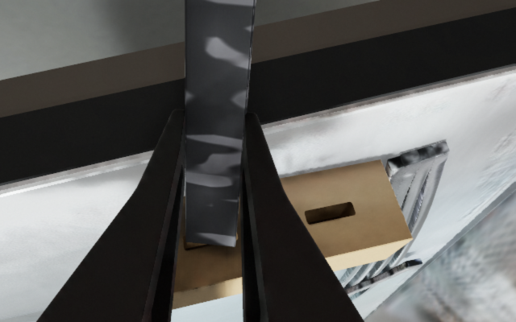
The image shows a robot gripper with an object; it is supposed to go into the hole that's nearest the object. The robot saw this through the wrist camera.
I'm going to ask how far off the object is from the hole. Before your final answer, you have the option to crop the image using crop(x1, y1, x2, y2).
crop(50, 20, 300, 270)
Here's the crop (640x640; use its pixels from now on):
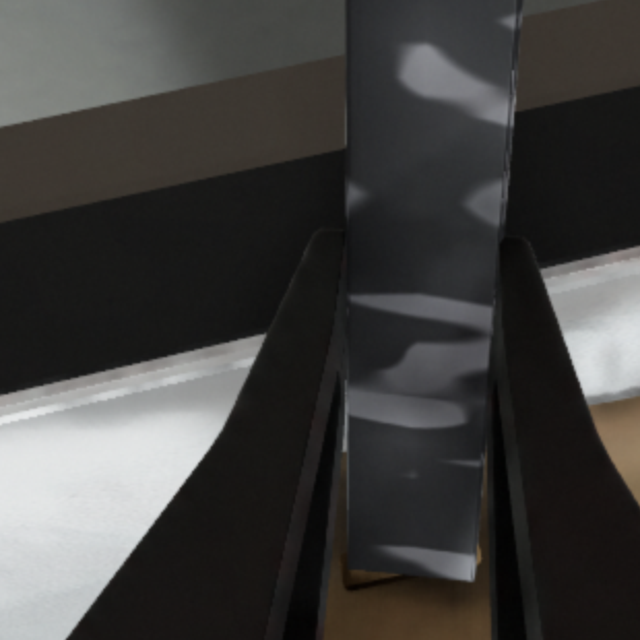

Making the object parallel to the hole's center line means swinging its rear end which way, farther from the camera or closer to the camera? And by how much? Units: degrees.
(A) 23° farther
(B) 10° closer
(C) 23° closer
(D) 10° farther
C

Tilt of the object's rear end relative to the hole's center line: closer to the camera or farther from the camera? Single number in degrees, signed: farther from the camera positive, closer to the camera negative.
23

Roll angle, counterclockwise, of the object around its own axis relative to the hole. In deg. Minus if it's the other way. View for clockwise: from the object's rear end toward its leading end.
-20

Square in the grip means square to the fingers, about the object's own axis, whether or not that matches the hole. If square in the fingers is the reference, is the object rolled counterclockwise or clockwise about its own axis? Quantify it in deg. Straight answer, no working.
6° clockwise

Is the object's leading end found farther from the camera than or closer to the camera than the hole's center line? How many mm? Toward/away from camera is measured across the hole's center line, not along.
2.5 mm closer

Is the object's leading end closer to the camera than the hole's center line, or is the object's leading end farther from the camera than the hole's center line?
Closer

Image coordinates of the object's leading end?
(411, 568)

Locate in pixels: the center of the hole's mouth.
(410, 558)

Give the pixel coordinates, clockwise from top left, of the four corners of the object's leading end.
(350, 552), (476, 565), (474, 584), (346, 571)

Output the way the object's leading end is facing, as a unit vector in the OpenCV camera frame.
[-0.09, 0.77, 0.63]

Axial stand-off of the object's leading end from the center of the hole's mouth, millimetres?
3.6 mm

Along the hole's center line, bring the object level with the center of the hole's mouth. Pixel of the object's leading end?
(411, 575)

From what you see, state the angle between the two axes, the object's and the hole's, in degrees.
23
